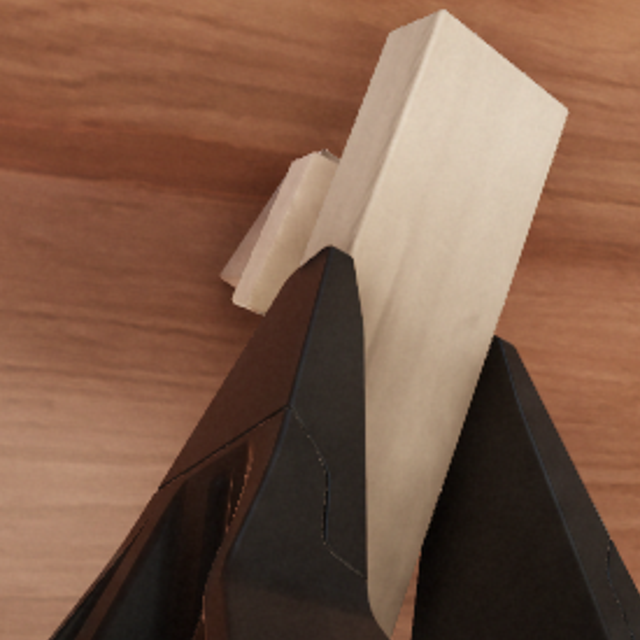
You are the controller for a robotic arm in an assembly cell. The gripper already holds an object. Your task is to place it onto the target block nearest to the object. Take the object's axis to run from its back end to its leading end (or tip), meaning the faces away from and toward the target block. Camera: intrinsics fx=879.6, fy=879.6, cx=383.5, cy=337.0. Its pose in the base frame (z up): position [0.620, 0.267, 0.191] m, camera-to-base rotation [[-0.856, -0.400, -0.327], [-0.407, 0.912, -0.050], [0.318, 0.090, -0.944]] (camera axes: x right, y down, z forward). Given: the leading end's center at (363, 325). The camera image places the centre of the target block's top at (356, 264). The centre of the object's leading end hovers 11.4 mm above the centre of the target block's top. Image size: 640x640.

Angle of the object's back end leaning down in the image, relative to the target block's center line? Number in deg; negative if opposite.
-4

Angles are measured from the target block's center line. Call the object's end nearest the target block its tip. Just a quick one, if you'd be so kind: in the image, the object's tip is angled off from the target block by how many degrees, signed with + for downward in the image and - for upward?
+4°

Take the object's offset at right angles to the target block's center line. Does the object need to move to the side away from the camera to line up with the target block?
Yes

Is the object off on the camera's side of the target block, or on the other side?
the camera's side

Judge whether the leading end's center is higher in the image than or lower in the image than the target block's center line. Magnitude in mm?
Lower, 9.7 mm

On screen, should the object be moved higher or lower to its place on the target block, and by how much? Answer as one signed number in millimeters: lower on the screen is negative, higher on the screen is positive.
+9.7 mm

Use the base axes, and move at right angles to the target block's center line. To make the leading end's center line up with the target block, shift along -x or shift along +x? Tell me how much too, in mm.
+x, 2.0 mm

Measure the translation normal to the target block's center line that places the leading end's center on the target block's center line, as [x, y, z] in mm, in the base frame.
[2.0, -9.6, 0.0]

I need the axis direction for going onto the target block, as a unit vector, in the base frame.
[0.00, 0.00, -1.00]

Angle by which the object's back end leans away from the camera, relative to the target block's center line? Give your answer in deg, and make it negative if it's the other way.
15

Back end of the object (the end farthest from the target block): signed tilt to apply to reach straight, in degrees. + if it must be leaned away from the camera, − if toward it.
-15°
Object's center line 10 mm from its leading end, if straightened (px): (383, 330)
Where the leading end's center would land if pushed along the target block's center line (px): (343, 320)
